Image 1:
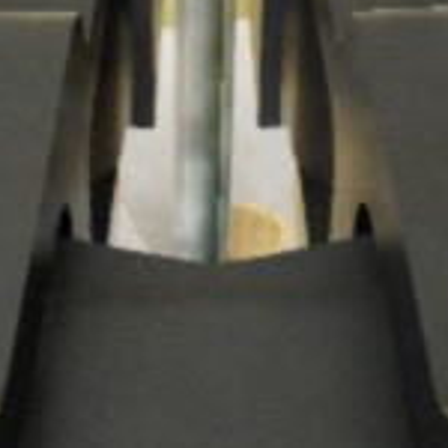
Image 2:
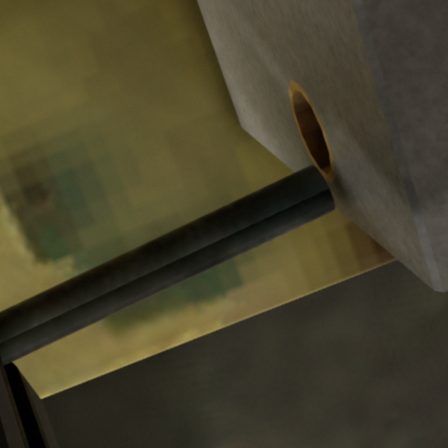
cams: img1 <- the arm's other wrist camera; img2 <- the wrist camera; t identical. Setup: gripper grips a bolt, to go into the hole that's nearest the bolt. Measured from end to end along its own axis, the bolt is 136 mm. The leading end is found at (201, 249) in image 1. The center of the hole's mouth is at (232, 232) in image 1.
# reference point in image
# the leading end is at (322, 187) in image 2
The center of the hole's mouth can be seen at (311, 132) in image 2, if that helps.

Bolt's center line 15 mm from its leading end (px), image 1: (203, 128)
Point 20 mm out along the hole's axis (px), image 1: (245, 69)
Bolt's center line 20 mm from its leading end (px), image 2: (161, 264)
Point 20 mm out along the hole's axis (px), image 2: (150, 198)
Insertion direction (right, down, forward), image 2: [0.92, -0.38, -0.05]
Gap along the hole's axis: 1.7 mm
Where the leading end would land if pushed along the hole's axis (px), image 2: (336, 182)
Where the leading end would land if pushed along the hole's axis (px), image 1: (200, 262)
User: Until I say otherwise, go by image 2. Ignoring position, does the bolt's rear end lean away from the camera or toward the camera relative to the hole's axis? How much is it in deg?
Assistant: Toward, 0.5°
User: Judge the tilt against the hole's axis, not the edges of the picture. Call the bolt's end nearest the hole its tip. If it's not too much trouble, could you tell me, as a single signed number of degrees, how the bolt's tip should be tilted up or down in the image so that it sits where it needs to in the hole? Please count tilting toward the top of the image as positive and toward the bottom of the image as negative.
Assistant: -3.3°
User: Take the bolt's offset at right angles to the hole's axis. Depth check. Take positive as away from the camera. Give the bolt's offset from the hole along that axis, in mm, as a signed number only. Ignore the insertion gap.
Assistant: -2.4
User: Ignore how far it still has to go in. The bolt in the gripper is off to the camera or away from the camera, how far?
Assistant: To the camera, 2.4 mm.
